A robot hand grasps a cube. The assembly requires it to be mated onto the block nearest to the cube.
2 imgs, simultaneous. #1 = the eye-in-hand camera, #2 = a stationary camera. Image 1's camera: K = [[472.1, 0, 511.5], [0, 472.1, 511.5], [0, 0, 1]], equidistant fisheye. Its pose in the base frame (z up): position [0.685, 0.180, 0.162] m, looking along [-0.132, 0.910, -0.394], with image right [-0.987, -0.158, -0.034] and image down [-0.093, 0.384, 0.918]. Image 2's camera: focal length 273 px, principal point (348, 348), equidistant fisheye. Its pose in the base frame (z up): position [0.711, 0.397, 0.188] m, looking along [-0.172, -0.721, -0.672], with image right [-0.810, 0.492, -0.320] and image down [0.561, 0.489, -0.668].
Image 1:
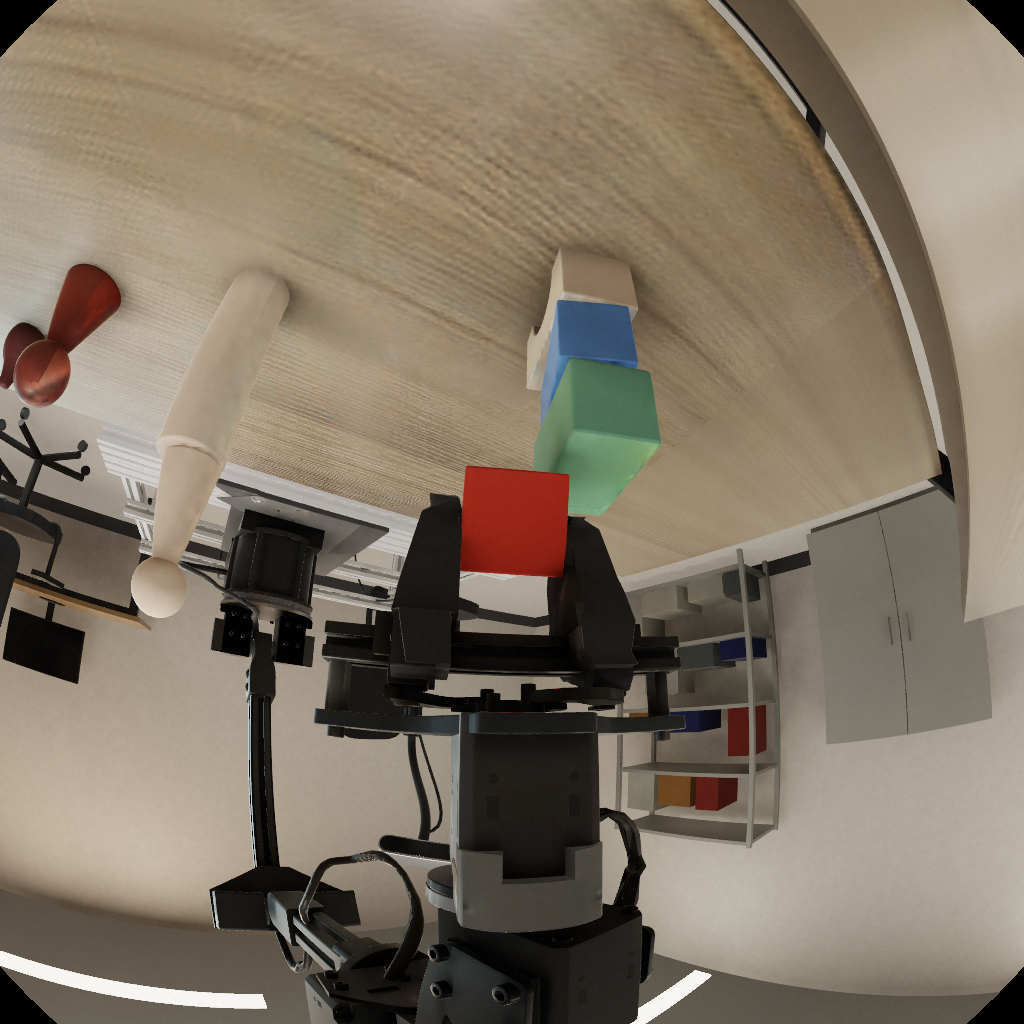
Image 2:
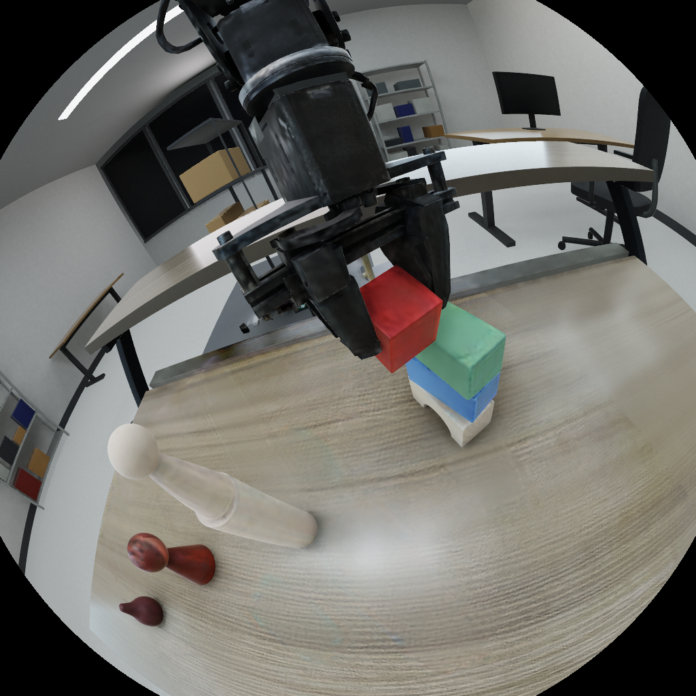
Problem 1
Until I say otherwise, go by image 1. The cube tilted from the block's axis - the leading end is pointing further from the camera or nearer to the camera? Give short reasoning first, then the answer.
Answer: If it were straight, the cube would be seen about 63° from end-on
It's seen about 79° from end-on
Its tail end leans 79 - 63 = 16° further from the camera, so its leading end points nearer to the camera
Final answer: Nearer
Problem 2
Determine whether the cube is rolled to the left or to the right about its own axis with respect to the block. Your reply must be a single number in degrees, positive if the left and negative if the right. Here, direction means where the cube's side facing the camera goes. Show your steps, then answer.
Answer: Across its leading end, its midline runs from (465, 474) to (558, 482)
Matched to the block, that would run from (465, 474) to (558, 483)
So it's rolled about 2° to the left
Final answer: 2
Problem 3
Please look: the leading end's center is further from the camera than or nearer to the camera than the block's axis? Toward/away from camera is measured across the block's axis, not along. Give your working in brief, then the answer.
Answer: Image 1: leading end at (512, 478), block at (590, 481)
Image 2: leading end at (396, 337), block at (447, 323)
Let g be the gap along the axis, d the offset away from image 1's camera, and s the offset to the right in image 1
s ≈ -25.5 mm
In image 1 it looks -2.0 mm out along the axis: 0.89 g + 0.45 d + 0.04 s = -2.0
In image 2 it looks -26.1 mm across the axis (right is positive): 0.84 d + 0.55 s = -26.1
Solving: g = 6.2 mm, d = -14.4 mm
Final answer: Nearer
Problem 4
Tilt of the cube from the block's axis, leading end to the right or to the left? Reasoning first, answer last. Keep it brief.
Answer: Leading end at (512, 478)
20 mm back along its center line: (508, 542)
If it were straight, that would be at (510, 539)
The difference has a component of 3.5 px to the left
At about 3.3 px/mm, that's 3.5 / 3.3 = 1.1 mm
Its tail end leans asin(1.1 / 20) = 3° that way, so its leading end points to the right
Final answer: Right
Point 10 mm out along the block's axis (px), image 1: (591, 508)
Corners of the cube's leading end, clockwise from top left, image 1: (465, 464), (569, 473), (549, 490), (463, 483)
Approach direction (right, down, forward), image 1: [0.03, -0.92, 0.39]
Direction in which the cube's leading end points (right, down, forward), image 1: [0.06, -0.99, 0.13]
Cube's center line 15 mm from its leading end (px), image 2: (395, 318)
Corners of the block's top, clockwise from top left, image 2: (394, 314), (430, 290), (507, 333), (470, 368)
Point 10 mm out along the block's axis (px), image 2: (446, 308)
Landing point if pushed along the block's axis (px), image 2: (398, 345)
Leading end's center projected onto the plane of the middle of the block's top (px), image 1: (513, 461)
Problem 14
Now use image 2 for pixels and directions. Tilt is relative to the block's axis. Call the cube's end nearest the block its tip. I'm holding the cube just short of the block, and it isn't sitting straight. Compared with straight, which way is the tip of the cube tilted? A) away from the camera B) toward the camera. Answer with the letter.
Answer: A
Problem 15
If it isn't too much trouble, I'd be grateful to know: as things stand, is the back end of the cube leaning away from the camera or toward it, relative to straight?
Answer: Toward
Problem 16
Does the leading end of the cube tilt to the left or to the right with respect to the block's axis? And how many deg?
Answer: 10° left
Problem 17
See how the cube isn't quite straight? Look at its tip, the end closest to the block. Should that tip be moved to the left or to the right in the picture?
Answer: Right
